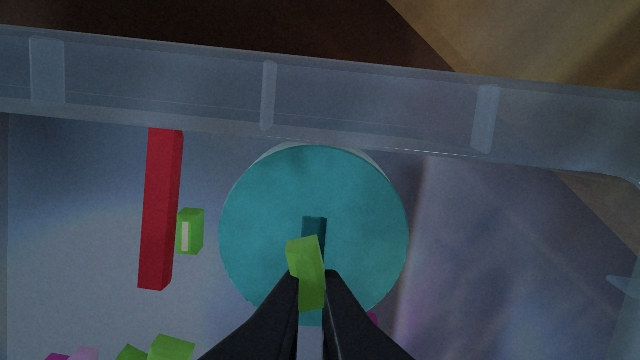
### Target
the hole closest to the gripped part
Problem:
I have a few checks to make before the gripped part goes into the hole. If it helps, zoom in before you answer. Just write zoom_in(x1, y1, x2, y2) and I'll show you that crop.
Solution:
zoom_in(250, 150, 440, 340)
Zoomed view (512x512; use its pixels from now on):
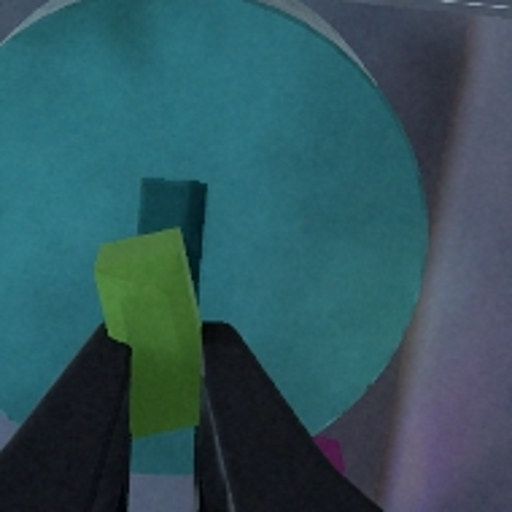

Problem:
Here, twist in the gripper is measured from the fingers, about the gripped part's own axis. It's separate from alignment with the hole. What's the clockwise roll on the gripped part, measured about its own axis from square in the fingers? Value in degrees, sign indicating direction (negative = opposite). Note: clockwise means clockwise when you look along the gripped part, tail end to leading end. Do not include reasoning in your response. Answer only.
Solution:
-15

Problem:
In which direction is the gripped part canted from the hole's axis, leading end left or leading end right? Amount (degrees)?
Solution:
left, 1°

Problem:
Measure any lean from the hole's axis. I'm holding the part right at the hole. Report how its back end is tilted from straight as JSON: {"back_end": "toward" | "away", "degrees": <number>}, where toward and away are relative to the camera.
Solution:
{"back_end": "toward", "degrees": 6}

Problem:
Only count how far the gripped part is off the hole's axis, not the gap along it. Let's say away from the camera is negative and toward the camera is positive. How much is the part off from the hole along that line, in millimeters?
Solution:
+4.9 mm

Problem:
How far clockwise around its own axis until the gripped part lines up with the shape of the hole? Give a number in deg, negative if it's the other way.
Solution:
17

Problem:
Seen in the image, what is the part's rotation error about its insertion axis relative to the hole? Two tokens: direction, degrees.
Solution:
anticlockwise 17
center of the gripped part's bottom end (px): (158, 314)
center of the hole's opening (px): (170, 242)
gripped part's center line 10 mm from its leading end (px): (156, 347)
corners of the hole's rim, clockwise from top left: (141, 177), (208, 182), (198, 306), (132, 301)
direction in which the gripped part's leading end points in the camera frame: [-0.01, -0.10, 0.99]
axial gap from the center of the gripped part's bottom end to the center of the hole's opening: 35.3 mm
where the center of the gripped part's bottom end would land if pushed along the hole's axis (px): (168, 205)
